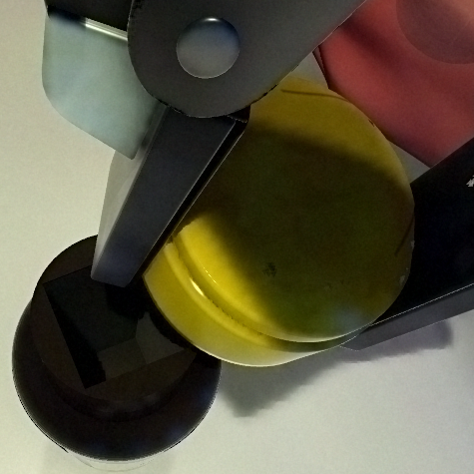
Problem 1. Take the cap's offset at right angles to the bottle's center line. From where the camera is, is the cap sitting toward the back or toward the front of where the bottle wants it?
back
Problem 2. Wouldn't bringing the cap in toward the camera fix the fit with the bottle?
Yes
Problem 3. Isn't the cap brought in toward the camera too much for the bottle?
No
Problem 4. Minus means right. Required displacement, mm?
18 mm
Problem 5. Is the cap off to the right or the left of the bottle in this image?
The right
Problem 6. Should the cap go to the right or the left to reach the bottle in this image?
The left
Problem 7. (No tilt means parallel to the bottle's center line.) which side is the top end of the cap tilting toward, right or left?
right
